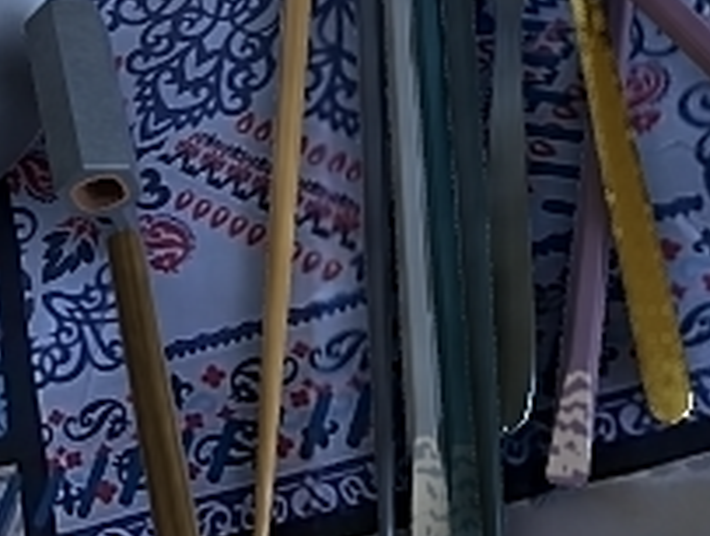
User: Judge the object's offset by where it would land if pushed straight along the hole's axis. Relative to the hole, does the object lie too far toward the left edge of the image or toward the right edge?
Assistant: It lies too far toward the right edge.
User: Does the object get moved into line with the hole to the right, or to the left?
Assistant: left
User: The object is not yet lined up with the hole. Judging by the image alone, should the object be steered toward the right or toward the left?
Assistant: Toward the left
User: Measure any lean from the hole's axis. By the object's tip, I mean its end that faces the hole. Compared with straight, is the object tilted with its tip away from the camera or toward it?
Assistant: It's tilted with its tip away from the camera.
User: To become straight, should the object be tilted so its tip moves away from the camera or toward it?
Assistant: It should be tilted so its tip moves toward the camera.
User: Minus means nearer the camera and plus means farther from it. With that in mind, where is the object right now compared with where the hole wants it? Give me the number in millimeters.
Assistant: -3.5 mm
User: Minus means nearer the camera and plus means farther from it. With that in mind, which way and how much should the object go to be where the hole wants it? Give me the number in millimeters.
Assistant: +3.5 mm
